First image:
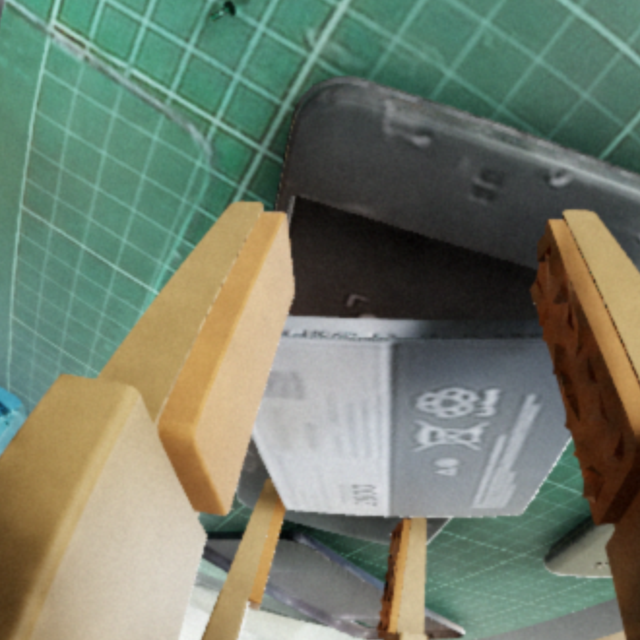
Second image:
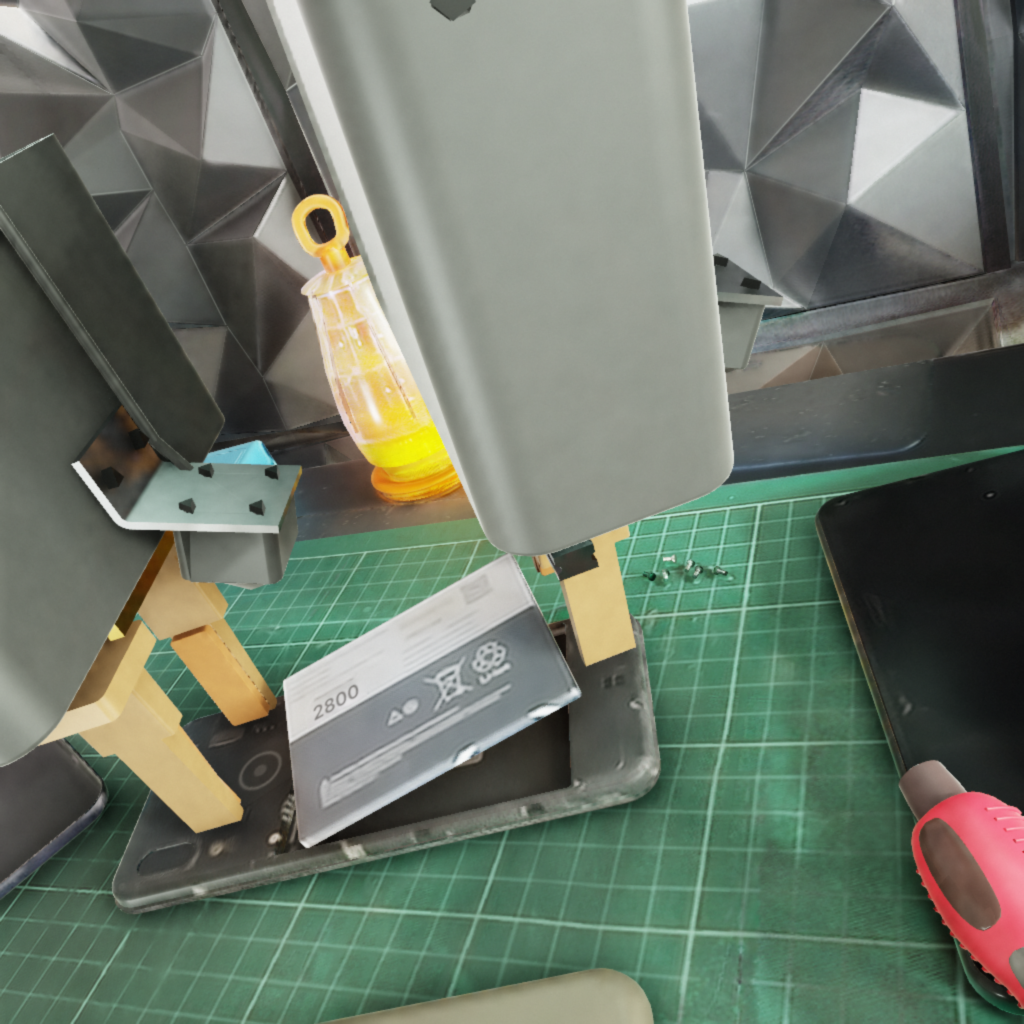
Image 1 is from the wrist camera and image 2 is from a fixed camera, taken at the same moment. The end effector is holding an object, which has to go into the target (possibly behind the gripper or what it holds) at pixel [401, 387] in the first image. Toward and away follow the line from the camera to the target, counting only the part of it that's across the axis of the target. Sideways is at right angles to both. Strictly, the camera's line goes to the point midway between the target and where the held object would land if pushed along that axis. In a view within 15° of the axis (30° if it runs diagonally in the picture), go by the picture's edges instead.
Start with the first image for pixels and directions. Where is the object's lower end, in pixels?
(410,439)
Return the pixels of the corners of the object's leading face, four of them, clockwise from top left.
(210,302), (625,316), (521,502), (287,496)
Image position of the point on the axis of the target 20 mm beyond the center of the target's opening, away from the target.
(389,465)
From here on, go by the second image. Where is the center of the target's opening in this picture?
(428,731)
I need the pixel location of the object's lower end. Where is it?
(421,691)
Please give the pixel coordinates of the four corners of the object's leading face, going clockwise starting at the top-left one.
(289,687), (520,556), (583,696), (305,851)
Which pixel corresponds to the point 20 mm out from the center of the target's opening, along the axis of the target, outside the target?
(399,679)
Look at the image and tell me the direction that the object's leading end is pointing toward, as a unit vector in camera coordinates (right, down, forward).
[0.43, 0.69, 0.58]
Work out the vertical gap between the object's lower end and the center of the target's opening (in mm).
16.0 mm
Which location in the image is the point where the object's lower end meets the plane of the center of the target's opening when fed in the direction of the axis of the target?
(444,733)
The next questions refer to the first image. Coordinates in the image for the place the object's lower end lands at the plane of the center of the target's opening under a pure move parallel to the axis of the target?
(417,377)
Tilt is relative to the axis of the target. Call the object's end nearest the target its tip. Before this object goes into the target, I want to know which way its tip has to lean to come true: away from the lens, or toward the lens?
Away from the lens
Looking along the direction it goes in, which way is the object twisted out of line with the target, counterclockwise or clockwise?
It's twisted 14° counterclockwise out of line.
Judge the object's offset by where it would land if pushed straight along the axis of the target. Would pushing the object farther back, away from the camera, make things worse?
No
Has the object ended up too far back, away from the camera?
No
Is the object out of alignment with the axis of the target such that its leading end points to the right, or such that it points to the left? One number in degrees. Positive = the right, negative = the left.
-6
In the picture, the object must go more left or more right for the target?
More left
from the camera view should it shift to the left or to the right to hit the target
to the left
